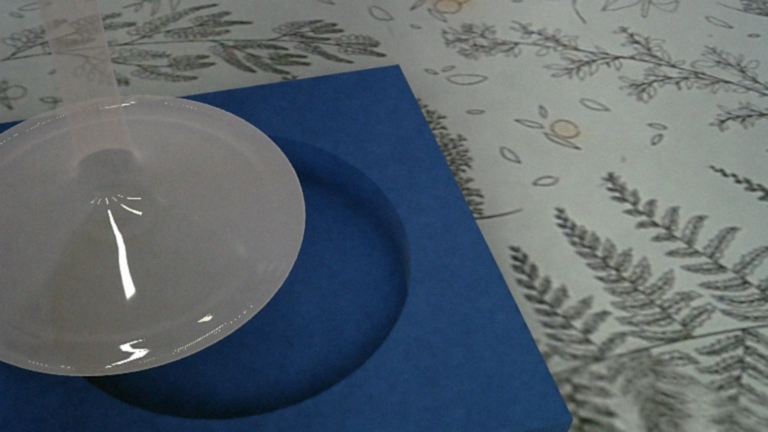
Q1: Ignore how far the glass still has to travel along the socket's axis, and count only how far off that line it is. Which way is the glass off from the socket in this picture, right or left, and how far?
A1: Left, 18.7 mm
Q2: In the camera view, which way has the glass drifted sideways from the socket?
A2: To the left
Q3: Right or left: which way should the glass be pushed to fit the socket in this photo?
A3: It should be pushed to the right.
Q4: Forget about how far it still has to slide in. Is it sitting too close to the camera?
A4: No
